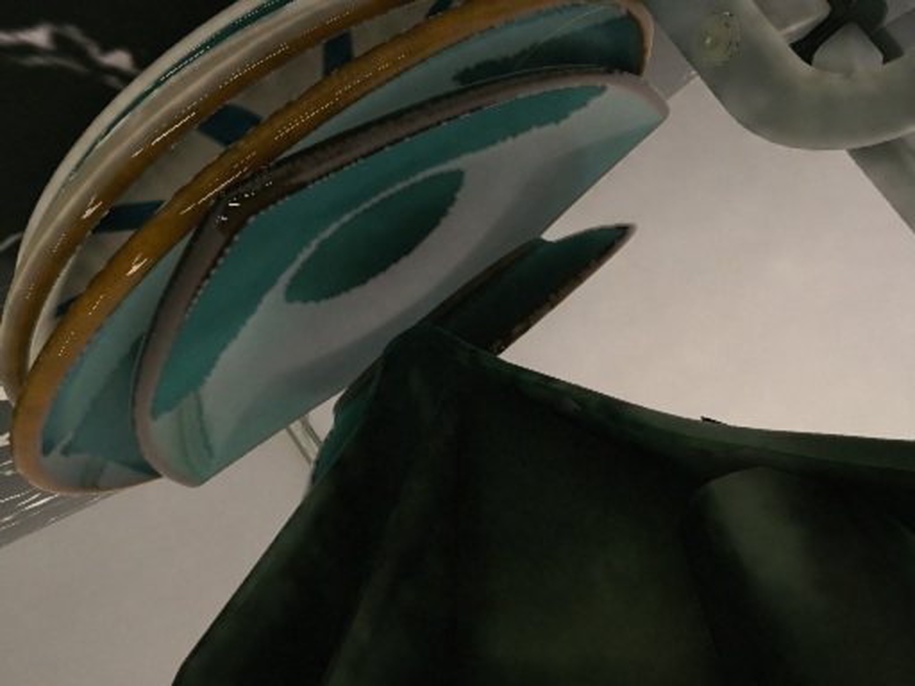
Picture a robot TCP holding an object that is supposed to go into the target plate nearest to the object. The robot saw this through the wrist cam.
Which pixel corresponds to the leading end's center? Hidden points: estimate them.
x=439, y=326
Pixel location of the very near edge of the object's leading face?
x=425, y=314
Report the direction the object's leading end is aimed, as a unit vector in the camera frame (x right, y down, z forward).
[-0.64, -0.77, 0.04]
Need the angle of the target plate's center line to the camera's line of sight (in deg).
77°
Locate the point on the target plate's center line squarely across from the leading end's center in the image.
x=454, y=310
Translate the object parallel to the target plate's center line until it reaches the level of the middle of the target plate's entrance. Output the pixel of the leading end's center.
x=418, y=297
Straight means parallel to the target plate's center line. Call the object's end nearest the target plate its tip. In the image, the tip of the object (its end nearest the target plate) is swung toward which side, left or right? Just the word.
left
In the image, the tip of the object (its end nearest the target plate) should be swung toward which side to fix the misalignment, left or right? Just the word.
right
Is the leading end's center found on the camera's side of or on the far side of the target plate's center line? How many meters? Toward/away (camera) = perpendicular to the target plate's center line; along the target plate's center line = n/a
Can't tell exactly from this view: probably between 0.0130 m to the far side and 0.0260 m to the far side. I'd look again from closer, or from another side.
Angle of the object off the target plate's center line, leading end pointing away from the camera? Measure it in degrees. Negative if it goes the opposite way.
-1
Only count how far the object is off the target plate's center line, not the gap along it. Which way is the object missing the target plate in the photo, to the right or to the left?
It's missing it to the left.
